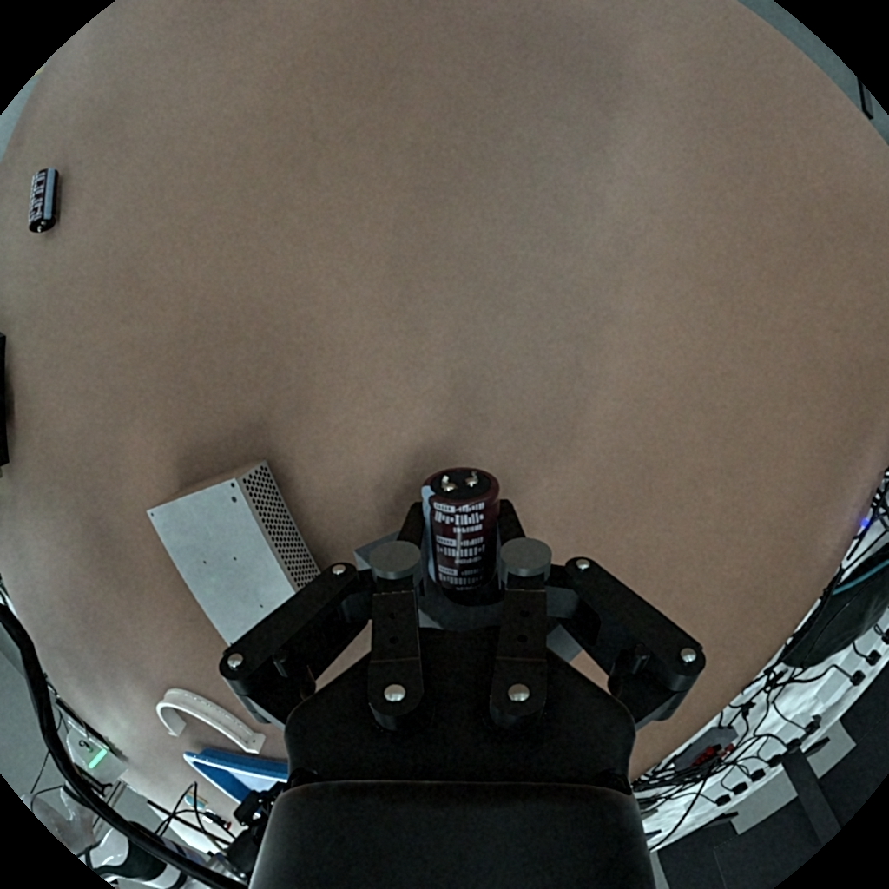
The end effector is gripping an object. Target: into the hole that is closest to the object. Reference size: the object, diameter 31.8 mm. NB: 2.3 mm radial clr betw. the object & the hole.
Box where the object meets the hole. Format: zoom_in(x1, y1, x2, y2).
zoom_in(360, 460, 590, 690)
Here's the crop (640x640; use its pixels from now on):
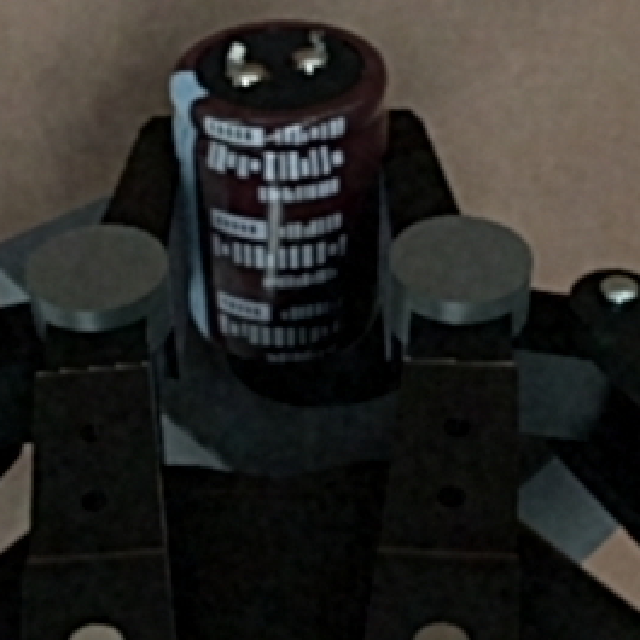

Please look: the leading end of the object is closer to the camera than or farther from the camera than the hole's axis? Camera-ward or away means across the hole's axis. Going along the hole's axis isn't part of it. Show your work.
Leading end at (286, 302), hole at (335, 336)
Gap along the axis ≈ 4.8 mm
Pushed straight in, it lands at (289, 325)
Its miss has a component of 18.0 px farther from the camera
Scale that way ≈ 3.45 px/mm
Offset = 18.0 / 3.45 = 5.2 mm
Answer: Farther

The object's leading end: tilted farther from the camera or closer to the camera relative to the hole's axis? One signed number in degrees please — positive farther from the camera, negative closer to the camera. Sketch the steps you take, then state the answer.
If it were straight, the object would be seen about 55° from end-on
It's seen about 48° from end-on
Its back end leans 55 - 48 = 7° closer to the camera, so its leading end points farther from the camera
Answer: 7

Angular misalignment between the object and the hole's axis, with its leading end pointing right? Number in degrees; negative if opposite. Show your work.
Leading end at (286, 302)
50 mm back along its center line: (278, 42)
If it were straight, that would be at (240, 27)
The difference has a component of 35.6 px right
At about 6.83 px/mm, that's 35.6 / 6.83 = 5.2 mm
Its back end leans asin(5.2 / 50) = 6° that way, so its leading end points left
Answer: -6
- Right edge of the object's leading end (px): (379, 294)
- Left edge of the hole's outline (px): (226, 352)
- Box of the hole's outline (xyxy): [227, 275, 444, 407]
